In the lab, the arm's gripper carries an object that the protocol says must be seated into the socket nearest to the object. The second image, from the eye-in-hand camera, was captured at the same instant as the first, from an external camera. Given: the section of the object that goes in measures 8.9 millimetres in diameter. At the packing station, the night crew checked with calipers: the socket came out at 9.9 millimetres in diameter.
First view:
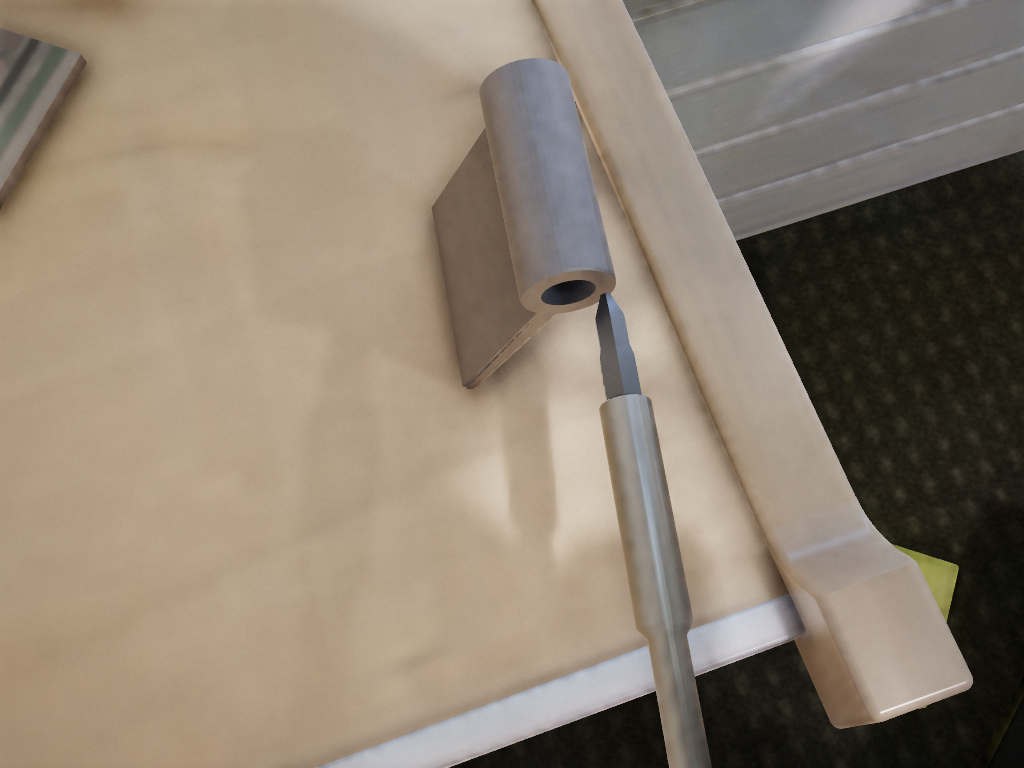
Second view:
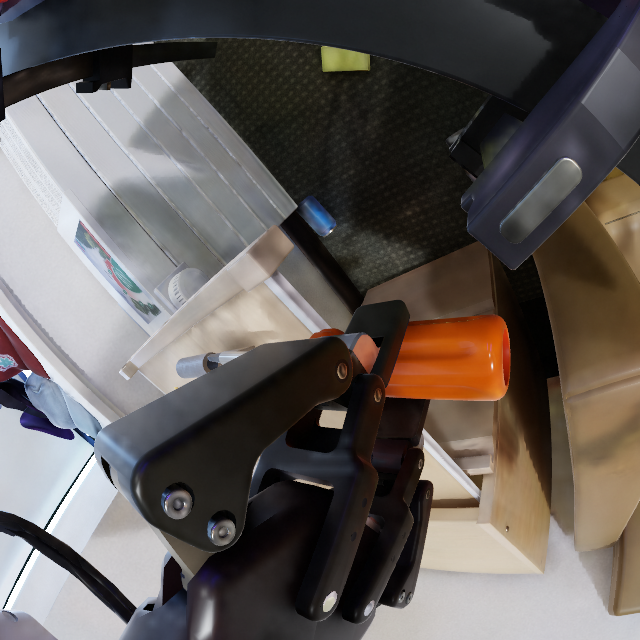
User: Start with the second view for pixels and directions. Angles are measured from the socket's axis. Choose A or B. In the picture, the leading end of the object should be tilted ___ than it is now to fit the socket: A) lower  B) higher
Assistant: A

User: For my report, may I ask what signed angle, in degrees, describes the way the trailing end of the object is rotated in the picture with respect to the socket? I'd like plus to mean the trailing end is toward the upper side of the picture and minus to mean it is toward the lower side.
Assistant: -6°

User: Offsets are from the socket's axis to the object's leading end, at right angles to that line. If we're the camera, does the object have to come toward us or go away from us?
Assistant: away from us

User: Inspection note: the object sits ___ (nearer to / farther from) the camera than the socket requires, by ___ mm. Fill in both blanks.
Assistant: Nearer to, 4 mm

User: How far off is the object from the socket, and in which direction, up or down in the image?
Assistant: 5 mm up

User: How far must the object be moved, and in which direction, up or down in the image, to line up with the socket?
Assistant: 5 mm down

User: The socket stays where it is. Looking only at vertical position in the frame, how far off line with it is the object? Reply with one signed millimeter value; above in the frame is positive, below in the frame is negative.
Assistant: +5 mm

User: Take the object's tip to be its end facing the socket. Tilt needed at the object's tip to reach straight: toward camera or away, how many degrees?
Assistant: Toward, 3°

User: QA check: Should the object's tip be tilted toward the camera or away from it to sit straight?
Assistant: The tip should be tilted 3° toward the camera.
